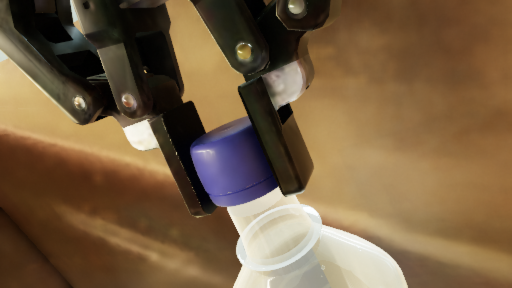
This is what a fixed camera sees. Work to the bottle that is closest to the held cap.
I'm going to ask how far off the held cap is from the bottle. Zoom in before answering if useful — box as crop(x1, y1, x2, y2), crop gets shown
crop(180, 120, 310, 250)
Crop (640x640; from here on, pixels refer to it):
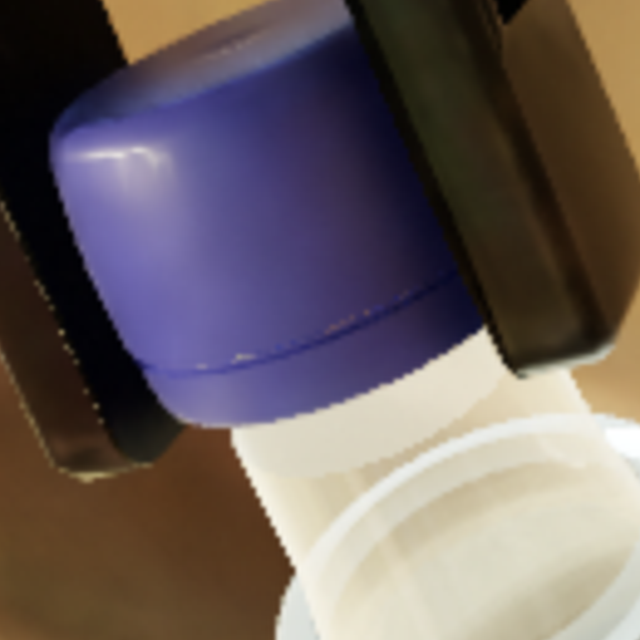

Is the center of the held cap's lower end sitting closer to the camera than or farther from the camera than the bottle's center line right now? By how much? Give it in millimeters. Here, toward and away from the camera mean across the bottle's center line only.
1.7 mm farther

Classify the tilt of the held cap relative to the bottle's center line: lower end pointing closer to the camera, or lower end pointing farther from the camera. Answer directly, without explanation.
Closer

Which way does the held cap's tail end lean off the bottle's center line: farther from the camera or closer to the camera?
Farther

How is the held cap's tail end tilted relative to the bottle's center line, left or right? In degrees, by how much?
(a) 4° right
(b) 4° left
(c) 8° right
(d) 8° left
a

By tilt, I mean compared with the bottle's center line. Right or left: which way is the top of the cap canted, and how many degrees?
Right, 4 degrees

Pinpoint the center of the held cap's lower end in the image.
[355, 324]

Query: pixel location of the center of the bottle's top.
[379, 366]

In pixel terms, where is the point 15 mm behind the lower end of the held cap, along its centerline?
[272, 133]

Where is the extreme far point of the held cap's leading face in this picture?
[326, 272]

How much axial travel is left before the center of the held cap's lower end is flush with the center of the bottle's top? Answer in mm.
2.9 mm

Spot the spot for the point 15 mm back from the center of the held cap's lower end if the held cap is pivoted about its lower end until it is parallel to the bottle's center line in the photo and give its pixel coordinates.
[263, 148]

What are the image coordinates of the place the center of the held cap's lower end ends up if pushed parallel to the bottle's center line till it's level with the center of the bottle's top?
[372, 356]
